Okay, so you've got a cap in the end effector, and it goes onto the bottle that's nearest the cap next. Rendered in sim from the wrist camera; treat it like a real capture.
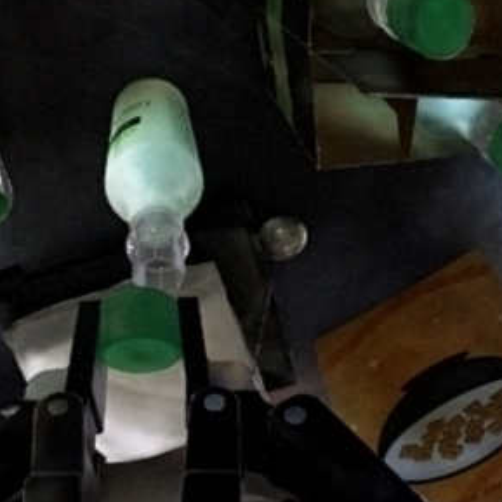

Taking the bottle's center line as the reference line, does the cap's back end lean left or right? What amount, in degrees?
0°

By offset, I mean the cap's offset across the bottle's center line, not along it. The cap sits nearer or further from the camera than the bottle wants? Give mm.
Nearer, 12.9 mm.

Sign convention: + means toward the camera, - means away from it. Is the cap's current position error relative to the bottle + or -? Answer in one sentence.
The error is +.

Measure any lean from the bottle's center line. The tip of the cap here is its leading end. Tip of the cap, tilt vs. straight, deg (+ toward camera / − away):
10°

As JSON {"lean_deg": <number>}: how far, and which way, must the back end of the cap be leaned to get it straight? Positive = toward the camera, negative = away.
{"lean_deg": 10}

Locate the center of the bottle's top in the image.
[158, 276]

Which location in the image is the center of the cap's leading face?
[139, 307]

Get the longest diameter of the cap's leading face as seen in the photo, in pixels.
79 px

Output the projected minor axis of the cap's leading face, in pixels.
44 px

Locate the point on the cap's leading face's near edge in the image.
[138, 283]

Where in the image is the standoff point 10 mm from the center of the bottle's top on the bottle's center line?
[159, 295]

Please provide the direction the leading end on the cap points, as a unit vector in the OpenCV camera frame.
[-0.03, -0.71, 0.71]

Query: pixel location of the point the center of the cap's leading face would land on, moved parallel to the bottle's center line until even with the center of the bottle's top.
[139, 251]

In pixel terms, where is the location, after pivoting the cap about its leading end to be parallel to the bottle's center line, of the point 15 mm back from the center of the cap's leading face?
[139, 343]
